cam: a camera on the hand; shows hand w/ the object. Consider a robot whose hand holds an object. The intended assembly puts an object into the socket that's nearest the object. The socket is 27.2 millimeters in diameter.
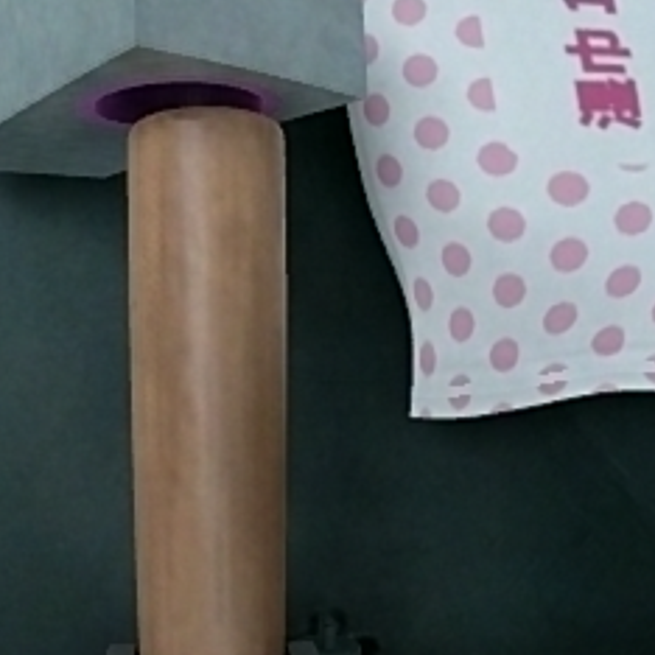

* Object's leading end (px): x=205, y=124
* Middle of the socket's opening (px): x=178, y=106
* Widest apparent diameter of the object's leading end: 152 px
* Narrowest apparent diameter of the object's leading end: 39 px
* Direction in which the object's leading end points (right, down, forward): [-0.01, -0.98, -0.18]
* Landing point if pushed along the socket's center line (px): x=205, y=110
